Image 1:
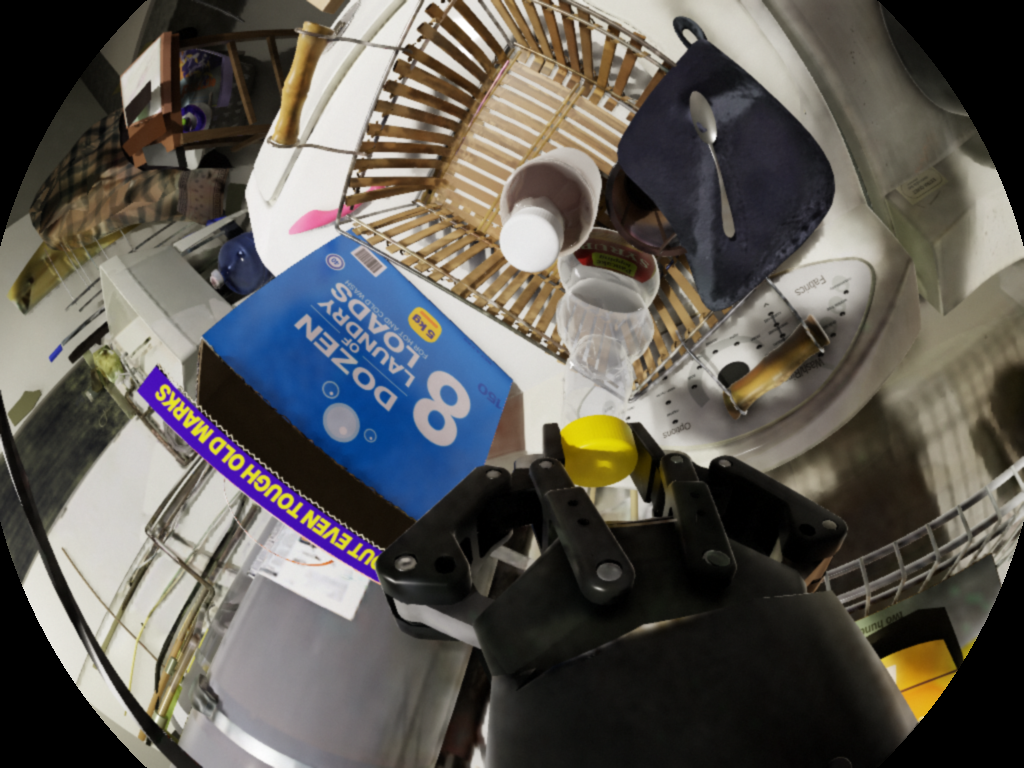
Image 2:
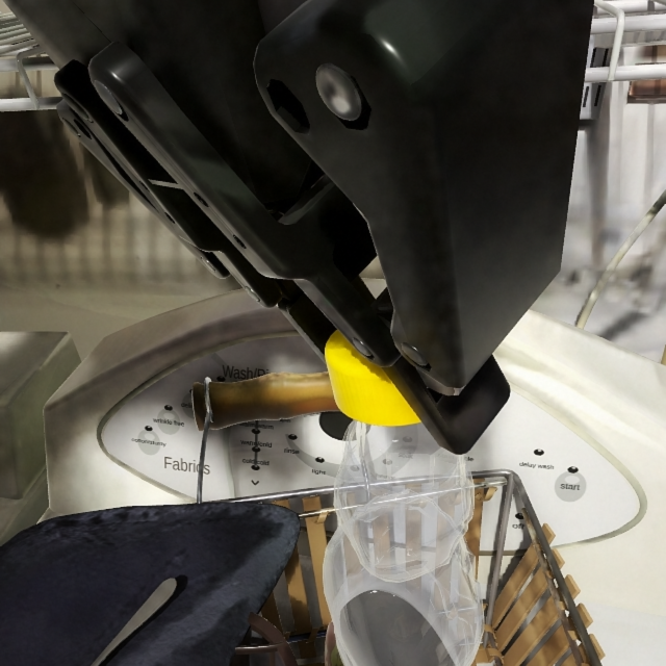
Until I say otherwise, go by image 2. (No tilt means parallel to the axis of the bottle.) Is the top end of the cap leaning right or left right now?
Left
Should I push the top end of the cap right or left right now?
Right
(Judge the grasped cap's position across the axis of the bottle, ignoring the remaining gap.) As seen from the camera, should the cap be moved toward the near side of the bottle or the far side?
near
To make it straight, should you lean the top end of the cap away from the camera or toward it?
toward
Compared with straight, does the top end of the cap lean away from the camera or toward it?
away
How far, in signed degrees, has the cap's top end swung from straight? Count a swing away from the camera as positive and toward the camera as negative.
+11°
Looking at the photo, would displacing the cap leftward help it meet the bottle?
No
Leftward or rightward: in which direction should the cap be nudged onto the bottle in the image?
Rightward
